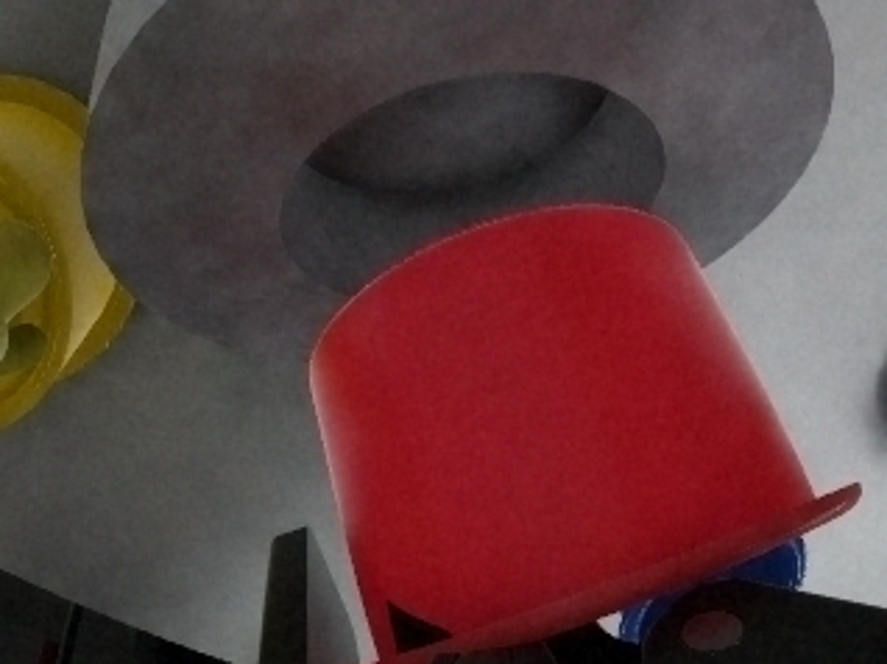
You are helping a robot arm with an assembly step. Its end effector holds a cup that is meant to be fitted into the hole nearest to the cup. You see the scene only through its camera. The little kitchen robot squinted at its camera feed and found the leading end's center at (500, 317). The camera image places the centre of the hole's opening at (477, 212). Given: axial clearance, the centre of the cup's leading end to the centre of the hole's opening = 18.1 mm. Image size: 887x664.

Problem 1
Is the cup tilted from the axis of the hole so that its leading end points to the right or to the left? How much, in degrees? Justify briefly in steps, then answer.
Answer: Leading end at (500, 317)
30 mm back along its center line: (573, 513)
If it were straight, that would be at (546, 521)
The difference has a component of 27.8 px to the right
At about 7.6 px/mm, that's 27.8 / 7.6 = 3.7 mm
Its tail end leans asin(3.7 / 30) = 7° that way, so its leading end points to the left
Final answer: 7 deg left
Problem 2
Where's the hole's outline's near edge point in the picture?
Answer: (445, 80)
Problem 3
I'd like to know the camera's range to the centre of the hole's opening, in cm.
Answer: 11.0 cm
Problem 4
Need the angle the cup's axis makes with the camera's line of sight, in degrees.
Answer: 65
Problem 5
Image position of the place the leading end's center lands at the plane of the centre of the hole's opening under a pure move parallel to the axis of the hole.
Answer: (476, 214)
